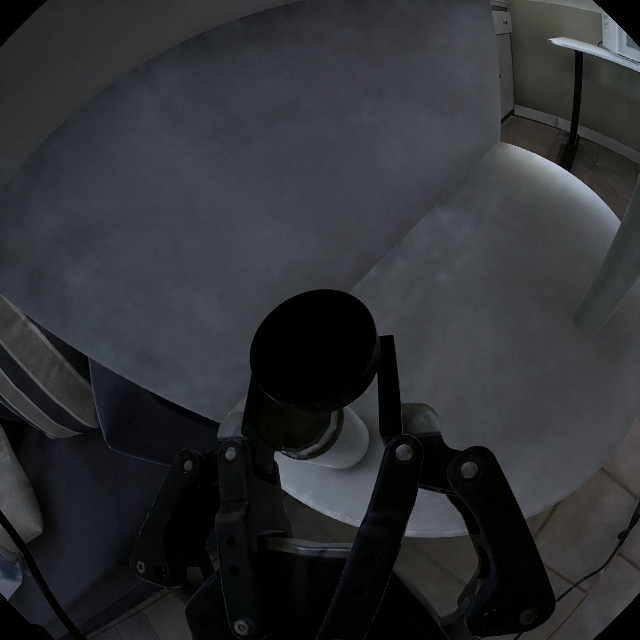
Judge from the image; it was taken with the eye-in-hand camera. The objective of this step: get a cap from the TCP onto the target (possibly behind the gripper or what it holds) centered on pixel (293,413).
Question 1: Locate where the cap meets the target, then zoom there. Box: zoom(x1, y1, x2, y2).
zoom(240, 200, 550, 510)
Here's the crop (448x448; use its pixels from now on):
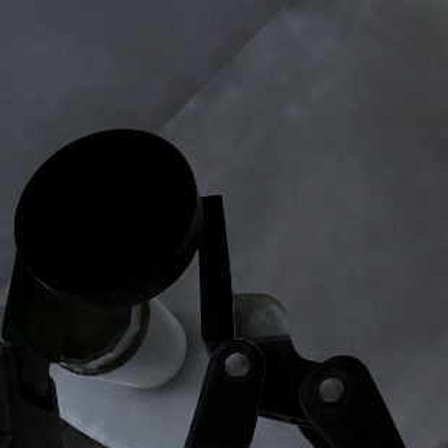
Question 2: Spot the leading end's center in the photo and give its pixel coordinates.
(114, 225)
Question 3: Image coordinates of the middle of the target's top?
(76, 307)
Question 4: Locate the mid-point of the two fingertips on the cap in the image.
(127, 221)
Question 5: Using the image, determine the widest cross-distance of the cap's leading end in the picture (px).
178 px
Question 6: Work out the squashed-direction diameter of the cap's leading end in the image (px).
147 px
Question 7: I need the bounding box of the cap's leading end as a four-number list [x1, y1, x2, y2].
[34, 154, 203, 311]
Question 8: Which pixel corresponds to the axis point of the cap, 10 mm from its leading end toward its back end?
(101, 204)
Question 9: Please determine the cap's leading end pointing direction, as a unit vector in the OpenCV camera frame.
[0.31, 0.59, 0.75]
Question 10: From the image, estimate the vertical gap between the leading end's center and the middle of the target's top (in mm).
34.5 mm
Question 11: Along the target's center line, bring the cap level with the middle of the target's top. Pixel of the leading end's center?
(148, 269)
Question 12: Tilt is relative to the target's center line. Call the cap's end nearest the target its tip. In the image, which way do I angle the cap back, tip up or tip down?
Tip up
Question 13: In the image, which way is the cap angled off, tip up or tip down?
Tip down
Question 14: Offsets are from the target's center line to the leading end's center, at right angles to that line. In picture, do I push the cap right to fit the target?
No
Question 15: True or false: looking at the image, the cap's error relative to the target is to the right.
True
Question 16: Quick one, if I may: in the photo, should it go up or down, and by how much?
Down, 10.7 mm
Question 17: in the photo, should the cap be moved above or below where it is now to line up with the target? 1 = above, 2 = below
2
